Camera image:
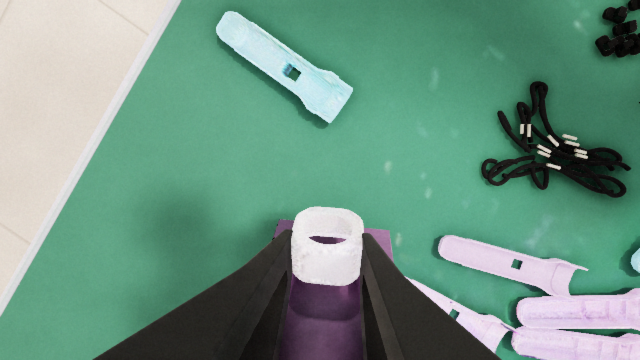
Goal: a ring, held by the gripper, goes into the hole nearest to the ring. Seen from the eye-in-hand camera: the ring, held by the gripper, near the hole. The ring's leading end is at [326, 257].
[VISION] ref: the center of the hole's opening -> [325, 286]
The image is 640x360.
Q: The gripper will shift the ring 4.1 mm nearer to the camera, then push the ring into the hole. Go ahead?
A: Yes. It's already straight, so go ahead.
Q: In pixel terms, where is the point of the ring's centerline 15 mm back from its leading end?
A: [328, 228]
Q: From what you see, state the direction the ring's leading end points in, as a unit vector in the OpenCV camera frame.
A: [-0.02, 0.85, 0.52]
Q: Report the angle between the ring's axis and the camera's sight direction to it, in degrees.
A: 44 degrees
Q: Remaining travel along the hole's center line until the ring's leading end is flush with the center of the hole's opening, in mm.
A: 12.2 mm
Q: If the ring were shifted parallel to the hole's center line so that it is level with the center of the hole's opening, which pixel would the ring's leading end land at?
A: [324, 278]
